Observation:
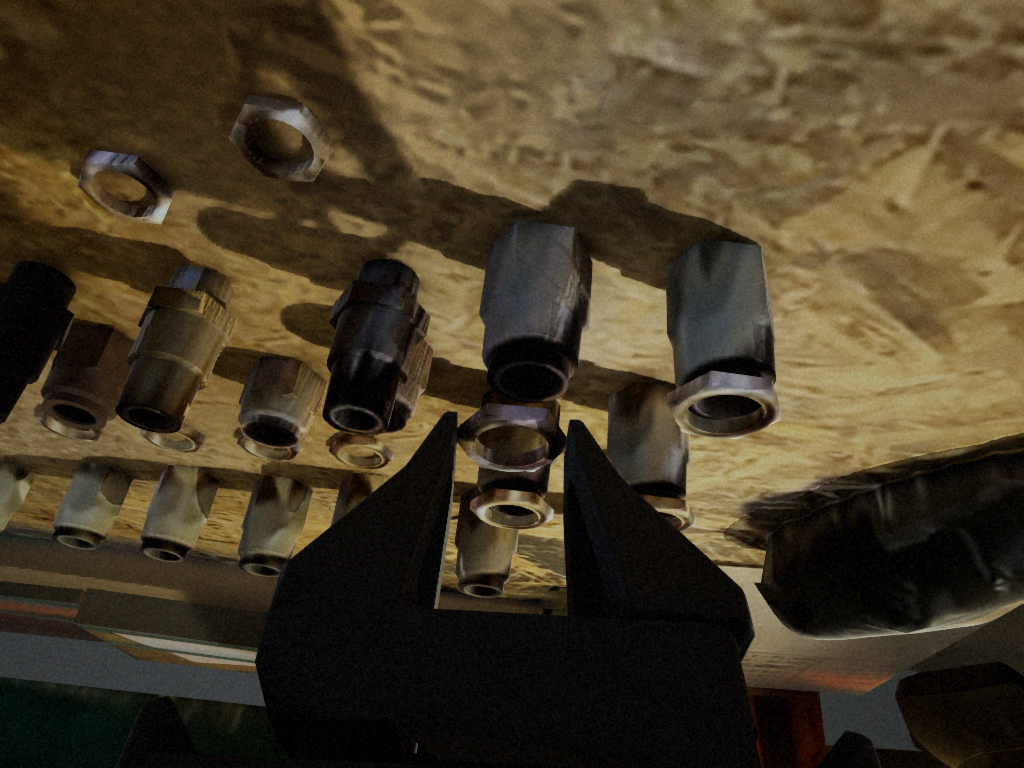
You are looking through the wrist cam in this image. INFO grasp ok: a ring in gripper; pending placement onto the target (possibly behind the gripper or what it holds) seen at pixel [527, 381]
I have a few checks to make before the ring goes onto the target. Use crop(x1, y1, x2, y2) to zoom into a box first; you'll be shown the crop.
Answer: crop(430, 310, 610, 490)
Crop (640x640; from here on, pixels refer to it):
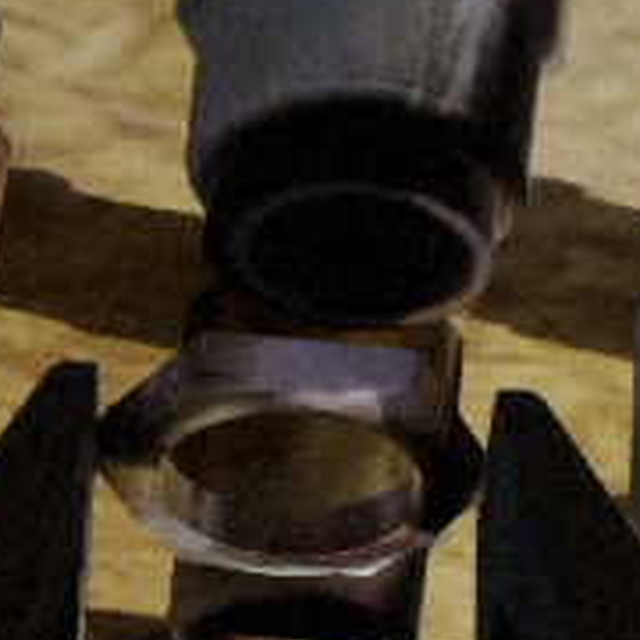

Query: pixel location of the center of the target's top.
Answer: (347, 255)

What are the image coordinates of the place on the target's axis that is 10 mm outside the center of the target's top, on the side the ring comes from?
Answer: (335, 376)

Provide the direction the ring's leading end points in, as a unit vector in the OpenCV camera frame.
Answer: [0.04, -0.80, 0.60]

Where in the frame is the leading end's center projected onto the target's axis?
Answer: (334, 386)

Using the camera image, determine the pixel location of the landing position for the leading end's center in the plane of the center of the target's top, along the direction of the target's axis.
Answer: (305, 313)

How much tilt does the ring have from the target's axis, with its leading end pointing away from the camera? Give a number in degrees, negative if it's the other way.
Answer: 5.1

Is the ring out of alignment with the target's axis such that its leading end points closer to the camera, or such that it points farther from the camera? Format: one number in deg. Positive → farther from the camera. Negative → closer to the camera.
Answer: 5.1

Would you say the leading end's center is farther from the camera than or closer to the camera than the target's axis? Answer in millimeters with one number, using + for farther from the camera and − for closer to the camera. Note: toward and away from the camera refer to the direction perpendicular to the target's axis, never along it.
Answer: 8.7

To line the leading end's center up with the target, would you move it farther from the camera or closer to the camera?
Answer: Closer

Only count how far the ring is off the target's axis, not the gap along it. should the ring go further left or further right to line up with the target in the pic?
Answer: further right

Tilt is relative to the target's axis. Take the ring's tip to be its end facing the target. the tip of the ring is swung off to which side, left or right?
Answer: left

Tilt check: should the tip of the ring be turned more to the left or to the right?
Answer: right
